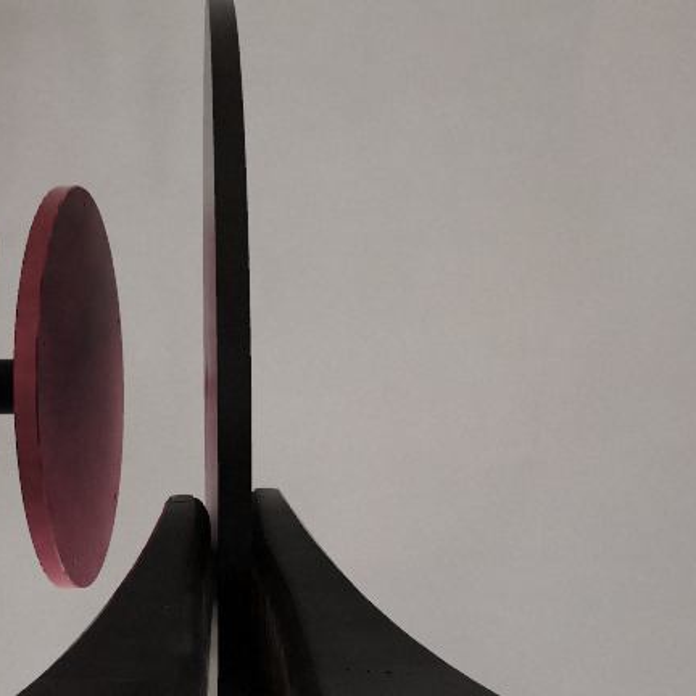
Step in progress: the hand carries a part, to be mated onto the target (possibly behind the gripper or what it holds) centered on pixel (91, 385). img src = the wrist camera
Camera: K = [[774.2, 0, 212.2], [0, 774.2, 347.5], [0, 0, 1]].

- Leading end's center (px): (207, 379)

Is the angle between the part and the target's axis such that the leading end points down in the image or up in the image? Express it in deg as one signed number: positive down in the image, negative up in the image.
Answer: -1
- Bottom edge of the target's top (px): (94, 584)

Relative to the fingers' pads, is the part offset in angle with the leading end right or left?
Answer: Left
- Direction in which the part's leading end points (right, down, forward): [-1.00, 0.01, -0.02]

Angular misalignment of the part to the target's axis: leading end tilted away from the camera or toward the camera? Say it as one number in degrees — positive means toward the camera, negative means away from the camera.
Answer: +4
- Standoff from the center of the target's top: 25 mm
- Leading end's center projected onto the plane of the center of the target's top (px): (91, 381)
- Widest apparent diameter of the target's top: 403 px
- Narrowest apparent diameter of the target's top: 87 px
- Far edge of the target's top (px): (124, 384)
